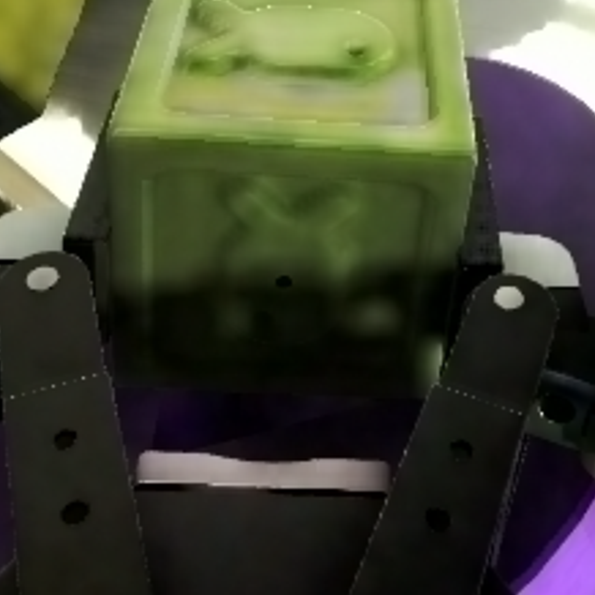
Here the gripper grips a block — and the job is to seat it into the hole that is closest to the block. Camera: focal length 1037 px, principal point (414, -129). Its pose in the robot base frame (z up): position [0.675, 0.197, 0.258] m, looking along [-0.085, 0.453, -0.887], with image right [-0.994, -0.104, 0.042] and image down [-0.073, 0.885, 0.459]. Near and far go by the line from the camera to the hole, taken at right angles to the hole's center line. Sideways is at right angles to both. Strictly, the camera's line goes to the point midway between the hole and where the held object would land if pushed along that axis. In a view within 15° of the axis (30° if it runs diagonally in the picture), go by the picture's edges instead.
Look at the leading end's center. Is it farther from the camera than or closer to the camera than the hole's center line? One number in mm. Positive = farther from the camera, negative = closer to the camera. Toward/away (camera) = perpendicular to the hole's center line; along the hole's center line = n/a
-7.9
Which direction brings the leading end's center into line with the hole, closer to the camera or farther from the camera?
Farther
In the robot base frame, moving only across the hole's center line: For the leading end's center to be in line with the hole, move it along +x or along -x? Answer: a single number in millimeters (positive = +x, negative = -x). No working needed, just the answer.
3.9
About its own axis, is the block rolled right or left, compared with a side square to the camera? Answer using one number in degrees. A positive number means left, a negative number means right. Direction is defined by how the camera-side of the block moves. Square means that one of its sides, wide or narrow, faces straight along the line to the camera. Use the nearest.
0.7
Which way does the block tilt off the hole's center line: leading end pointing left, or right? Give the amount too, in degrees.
Left, 23.2°
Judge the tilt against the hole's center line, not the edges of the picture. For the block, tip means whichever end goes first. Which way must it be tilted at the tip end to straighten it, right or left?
right
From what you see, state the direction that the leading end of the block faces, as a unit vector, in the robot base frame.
[0.01, 1.00, 0.02]
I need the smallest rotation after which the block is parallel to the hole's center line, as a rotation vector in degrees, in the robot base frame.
[-1, 0, 25]
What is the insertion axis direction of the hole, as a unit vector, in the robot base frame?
[-0.42, 0.91, 0.00]
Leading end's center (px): (286, 270)
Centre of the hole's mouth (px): (297, 298)
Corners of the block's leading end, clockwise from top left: (168, 162), (421, 177), (435, 405), (110, 392)
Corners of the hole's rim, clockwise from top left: (193, 230), (418, 163), (433, 386), (148, 462)
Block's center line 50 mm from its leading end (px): (303, 54)
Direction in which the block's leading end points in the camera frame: [-0.11, 0.89, 0.44]
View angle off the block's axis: 42.7°
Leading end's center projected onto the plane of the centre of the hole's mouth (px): (315, 320)
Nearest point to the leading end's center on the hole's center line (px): (268, 248)
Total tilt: 25.5°
